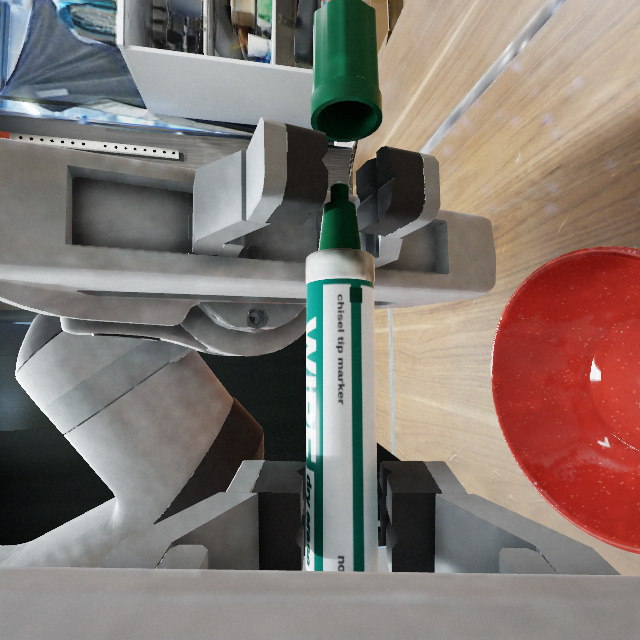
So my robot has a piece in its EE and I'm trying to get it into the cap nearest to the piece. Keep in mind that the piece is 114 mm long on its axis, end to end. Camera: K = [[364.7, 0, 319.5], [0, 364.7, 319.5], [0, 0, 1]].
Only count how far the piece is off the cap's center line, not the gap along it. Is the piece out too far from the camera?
Yes

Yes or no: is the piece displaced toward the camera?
No

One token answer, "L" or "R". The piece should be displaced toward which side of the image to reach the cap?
R
